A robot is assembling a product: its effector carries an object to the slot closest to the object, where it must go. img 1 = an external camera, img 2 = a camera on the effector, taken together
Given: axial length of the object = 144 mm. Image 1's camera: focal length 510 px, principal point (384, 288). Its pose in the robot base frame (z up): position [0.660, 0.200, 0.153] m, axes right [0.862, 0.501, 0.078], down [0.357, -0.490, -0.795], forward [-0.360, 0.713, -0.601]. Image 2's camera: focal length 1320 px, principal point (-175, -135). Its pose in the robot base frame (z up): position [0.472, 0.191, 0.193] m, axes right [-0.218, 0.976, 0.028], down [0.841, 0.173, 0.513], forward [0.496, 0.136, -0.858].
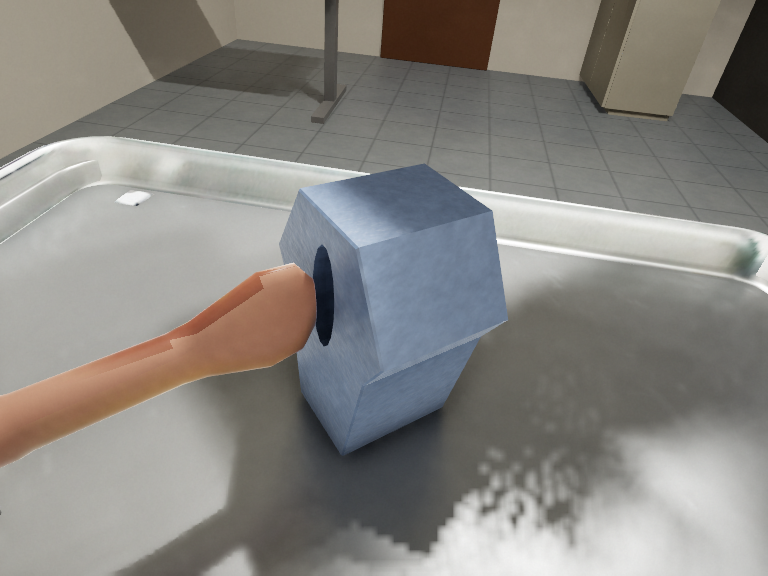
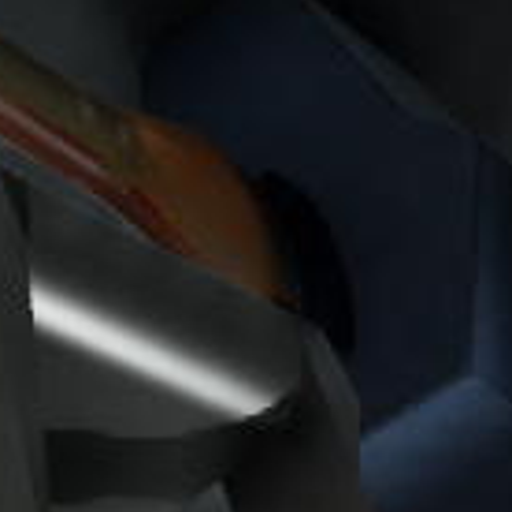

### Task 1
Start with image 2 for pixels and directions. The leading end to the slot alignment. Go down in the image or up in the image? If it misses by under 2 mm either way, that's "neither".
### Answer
neither
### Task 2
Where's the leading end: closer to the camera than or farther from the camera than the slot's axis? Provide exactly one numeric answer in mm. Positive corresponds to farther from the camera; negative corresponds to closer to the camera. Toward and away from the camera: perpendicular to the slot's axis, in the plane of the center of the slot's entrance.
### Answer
0.0
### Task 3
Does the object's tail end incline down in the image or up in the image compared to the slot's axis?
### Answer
down
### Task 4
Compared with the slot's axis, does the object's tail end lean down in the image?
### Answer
yes
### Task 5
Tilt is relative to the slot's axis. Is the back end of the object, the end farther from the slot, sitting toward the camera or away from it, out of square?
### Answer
Away from it
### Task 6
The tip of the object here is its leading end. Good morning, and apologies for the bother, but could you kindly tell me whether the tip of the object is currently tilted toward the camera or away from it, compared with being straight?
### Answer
Toward
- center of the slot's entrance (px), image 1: (323, 299)
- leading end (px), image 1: (313, 302)
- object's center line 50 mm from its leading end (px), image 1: (119, 382)
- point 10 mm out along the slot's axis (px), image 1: (289, 309)
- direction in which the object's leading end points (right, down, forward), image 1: [0.80, -0.34, 0.49]
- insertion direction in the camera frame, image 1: [0.84, -0.27, 0.47]
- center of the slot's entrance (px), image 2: (298, 265)
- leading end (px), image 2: (282, 258)
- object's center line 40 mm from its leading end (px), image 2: (63, 125)
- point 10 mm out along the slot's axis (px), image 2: (251, 233)
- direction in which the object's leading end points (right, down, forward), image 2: [0.81, 0.51, 0.28]
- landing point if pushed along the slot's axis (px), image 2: (296, 268)
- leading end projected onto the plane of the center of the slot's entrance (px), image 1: (323, 299)
